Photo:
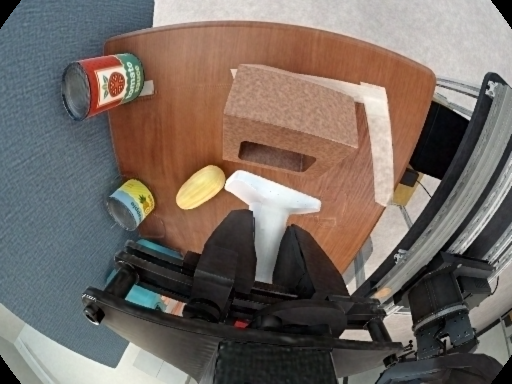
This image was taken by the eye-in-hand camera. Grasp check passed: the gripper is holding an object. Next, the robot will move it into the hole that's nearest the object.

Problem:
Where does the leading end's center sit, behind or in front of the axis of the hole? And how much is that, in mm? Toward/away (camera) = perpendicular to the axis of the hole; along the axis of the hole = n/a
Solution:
In front, 29 mm
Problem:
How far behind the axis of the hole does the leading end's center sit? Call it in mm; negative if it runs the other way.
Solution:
-29
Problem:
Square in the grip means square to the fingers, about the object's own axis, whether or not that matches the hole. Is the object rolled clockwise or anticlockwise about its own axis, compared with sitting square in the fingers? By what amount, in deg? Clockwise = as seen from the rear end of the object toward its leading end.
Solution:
Clockwise, 12°
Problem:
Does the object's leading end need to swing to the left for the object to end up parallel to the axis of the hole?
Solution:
Yes
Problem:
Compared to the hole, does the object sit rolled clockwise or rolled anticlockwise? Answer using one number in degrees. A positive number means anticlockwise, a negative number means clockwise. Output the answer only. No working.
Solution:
-13
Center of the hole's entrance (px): (275, 158)
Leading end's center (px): (274, 190)
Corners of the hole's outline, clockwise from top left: (240, 139), (319, 158), (303, 173), (237, 159)
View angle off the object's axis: 73°
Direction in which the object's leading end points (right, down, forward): [0.25, -0.93, 0.27]
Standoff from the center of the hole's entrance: 33 mm
